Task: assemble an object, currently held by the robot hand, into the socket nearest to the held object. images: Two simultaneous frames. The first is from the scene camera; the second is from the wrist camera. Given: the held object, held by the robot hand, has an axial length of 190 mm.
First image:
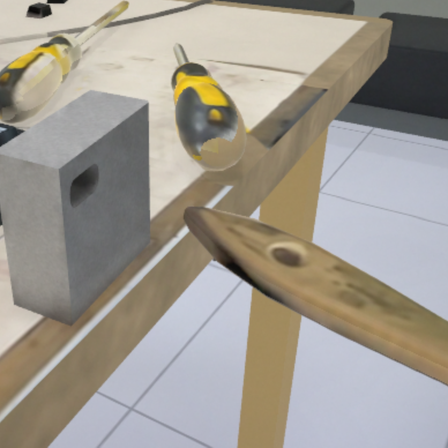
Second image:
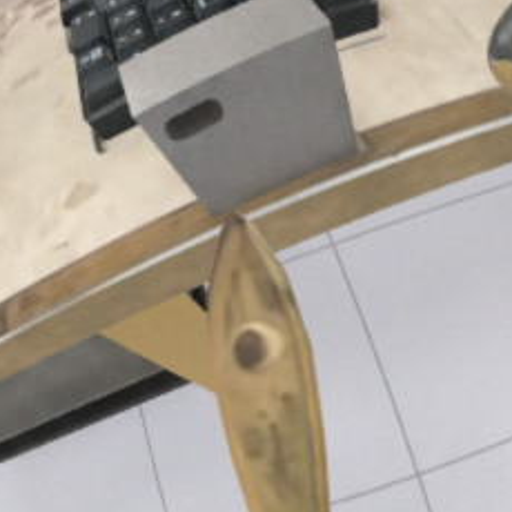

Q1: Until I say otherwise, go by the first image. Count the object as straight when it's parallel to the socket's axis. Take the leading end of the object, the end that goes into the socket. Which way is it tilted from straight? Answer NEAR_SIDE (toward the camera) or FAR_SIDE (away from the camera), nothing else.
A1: FAR_SIDE

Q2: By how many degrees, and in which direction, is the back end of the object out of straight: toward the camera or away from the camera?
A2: 6°, toward the camera
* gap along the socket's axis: 35 mm
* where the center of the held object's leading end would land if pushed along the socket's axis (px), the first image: x=85, y=186
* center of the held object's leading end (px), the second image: x=234, y=214
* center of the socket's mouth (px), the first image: x=84, y=185
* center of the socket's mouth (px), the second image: x=194, y=120

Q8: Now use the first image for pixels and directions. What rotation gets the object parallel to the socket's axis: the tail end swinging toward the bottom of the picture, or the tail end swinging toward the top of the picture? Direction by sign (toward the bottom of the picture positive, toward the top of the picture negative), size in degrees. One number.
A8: -11

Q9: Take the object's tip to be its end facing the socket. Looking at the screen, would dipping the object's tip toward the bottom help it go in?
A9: Yes
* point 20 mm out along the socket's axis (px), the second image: x=215, y=170

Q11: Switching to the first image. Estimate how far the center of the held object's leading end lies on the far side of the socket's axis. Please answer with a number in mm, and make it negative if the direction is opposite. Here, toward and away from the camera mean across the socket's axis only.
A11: 0
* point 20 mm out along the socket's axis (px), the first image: x=141, y=200
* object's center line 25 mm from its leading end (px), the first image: x=260, y=251
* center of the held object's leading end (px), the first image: x=186, y=212
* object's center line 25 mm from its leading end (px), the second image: x=253, y=315
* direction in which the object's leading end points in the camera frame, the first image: [-0.74, -0.40, 0.54]
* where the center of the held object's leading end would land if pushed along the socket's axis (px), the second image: x=195, y=121

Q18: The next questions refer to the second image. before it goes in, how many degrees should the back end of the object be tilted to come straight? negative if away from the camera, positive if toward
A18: +7°

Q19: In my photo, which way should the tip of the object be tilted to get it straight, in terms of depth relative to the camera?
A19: Away from the camera

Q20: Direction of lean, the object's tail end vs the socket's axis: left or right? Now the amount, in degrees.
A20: left, 10°
